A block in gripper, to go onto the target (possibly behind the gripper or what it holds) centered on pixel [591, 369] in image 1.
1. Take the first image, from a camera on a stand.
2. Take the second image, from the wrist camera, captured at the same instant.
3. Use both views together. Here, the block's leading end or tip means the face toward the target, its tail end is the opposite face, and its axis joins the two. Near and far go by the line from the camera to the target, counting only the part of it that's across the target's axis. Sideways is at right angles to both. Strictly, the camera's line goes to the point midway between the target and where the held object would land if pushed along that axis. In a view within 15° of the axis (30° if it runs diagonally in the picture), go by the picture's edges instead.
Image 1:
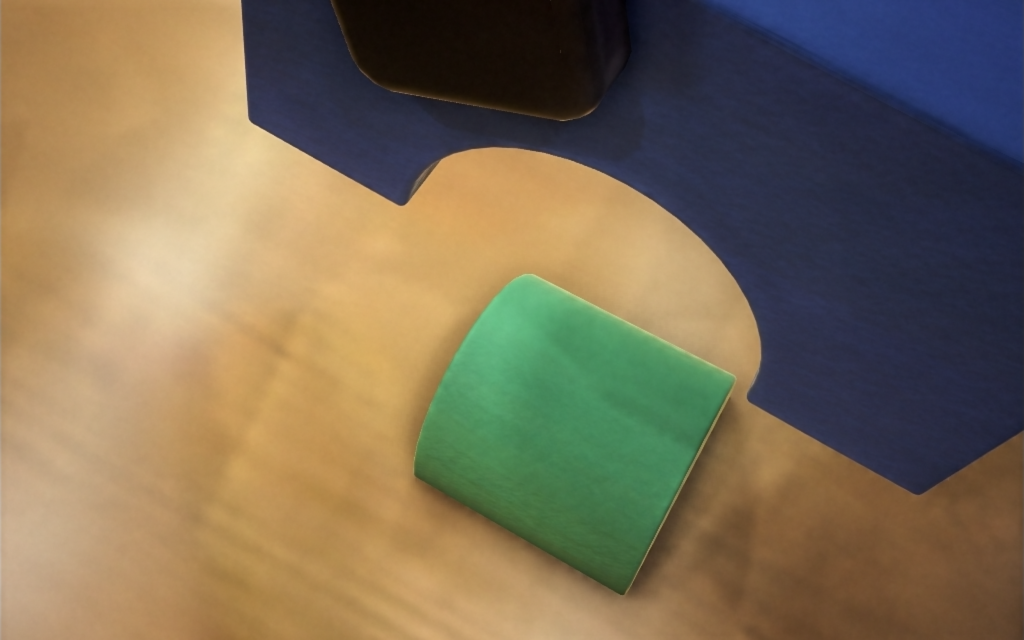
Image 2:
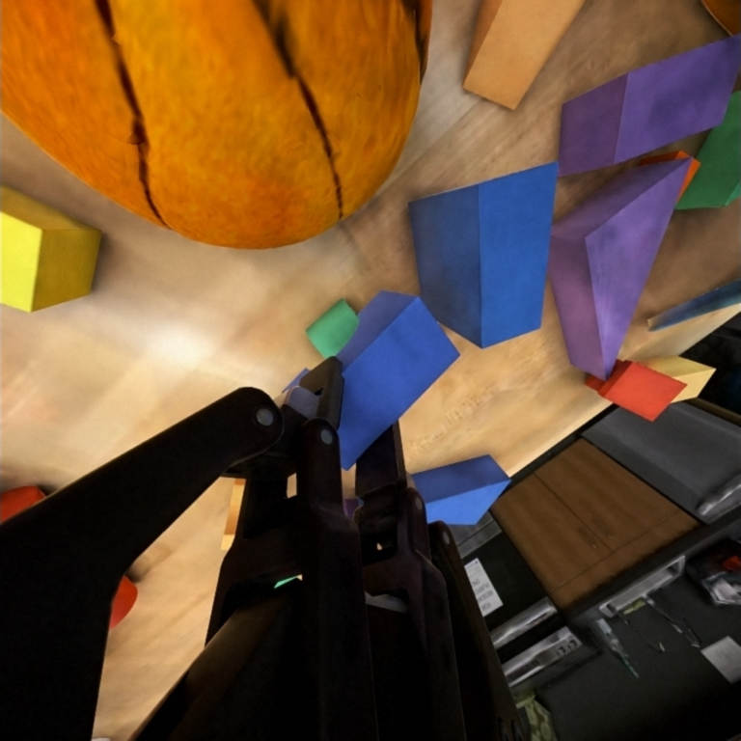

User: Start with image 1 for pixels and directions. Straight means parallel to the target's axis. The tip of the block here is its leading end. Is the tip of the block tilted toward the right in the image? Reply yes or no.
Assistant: no
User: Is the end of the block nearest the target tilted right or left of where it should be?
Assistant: left
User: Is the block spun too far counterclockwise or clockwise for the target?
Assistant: Counterclockwise
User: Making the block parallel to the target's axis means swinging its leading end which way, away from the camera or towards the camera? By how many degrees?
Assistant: Towards, 1 deg
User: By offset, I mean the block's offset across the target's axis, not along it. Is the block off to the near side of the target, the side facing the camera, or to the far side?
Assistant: far
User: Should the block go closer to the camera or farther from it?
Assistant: Closer
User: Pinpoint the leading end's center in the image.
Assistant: (644, 182)
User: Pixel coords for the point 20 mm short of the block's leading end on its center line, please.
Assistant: (711, 47)
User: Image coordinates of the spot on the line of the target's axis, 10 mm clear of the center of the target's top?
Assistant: (600, 330)
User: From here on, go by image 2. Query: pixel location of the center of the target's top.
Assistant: (344, 341)
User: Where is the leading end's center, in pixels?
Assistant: (354, 362)
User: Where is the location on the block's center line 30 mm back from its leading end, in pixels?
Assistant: (373, 383)
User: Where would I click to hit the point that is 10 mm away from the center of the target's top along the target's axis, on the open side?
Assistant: (346, 346)
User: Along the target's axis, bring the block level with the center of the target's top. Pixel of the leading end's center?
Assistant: (343, 338)
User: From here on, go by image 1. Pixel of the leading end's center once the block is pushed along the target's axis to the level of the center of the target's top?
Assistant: (601, 361)
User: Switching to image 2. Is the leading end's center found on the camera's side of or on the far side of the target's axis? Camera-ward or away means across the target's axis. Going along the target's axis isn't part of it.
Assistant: Camera's side
